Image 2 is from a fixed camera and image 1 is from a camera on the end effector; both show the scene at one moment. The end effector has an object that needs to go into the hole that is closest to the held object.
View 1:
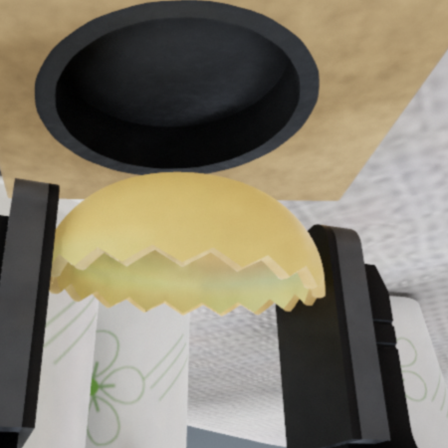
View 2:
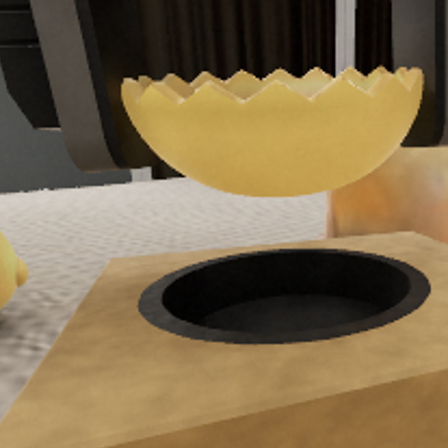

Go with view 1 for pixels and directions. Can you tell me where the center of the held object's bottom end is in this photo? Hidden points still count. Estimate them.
(188, 191)
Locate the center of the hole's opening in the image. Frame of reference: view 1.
(179, 106)
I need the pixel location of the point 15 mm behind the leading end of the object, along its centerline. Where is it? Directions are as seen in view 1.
(184, 274)
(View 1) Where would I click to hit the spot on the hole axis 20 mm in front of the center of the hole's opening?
(185, 199)
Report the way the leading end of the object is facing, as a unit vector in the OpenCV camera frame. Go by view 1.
[0.04, -0.96, 0.28]
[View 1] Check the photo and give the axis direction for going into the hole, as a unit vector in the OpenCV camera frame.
[-0.07, -0.90, 0.42]
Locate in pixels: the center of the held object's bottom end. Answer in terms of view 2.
(289, 182)
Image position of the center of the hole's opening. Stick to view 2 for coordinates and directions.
(291, 281)
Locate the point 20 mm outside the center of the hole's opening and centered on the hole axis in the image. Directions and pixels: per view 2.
(286, 175)
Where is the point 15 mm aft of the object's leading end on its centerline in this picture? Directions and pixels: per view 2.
(280, 95)
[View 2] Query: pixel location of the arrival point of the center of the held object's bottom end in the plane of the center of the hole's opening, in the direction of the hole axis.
(293, 279)
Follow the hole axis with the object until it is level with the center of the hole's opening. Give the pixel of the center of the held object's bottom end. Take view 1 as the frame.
(182, 104)
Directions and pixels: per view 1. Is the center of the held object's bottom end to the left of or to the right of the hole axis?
right
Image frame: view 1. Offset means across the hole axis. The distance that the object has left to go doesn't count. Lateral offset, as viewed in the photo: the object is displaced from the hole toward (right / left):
Right
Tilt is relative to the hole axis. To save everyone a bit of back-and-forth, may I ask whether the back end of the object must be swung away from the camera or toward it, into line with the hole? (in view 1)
Toward
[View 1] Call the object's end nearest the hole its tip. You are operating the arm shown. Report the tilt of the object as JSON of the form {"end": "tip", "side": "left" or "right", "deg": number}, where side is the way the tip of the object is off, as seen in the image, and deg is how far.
{"end": "tip", "side": "right", "deg": 7}
